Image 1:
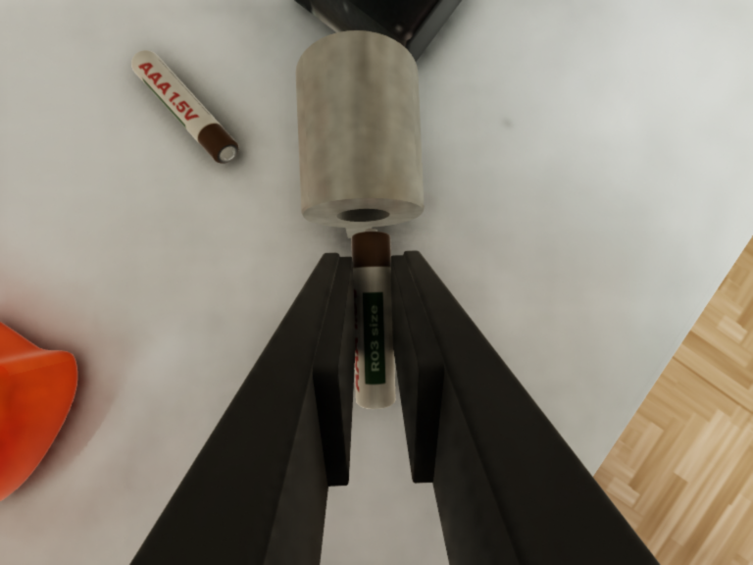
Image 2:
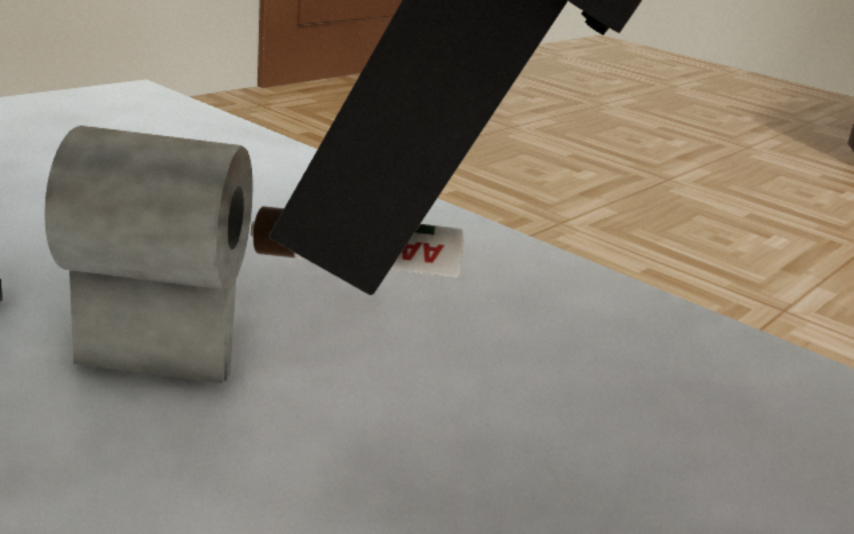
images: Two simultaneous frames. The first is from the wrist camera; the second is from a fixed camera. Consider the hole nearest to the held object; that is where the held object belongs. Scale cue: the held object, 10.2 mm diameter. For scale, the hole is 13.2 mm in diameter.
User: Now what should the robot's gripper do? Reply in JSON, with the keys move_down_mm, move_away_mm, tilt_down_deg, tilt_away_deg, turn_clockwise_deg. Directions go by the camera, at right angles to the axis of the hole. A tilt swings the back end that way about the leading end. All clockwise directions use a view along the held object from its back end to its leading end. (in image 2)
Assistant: {"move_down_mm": -1.9, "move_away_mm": -2.7, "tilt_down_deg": 1, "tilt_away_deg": 1, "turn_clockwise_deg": 0}
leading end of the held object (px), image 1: [370, 229]
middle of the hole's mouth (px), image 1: [363, 215]
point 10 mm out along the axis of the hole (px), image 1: [365, 255]
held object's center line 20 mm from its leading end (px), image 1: [373, 306]
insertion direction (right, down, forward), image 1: [-0.04, -1.00, 0.01]
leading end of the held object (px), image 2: [252, 229]
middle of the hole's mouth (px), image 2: [235, 218]
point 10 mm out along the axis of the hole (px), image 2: [283, 224]
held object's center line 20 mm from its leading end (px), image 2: [346, 239]
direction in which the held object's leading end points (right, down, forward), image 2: [-0.99, -0.11, 0.03]
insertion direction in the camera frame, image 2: [-0.99, -0.12, 0.01]
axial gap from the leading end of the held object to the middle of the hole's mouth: 3 mm
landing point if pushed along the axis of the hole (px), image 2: [237, 227]
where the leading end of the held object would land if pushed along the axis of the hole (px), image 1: [370, 218]
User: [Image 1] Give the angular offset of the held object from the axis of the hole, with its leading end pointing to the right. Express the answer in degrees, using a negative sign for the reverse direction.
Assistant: 1
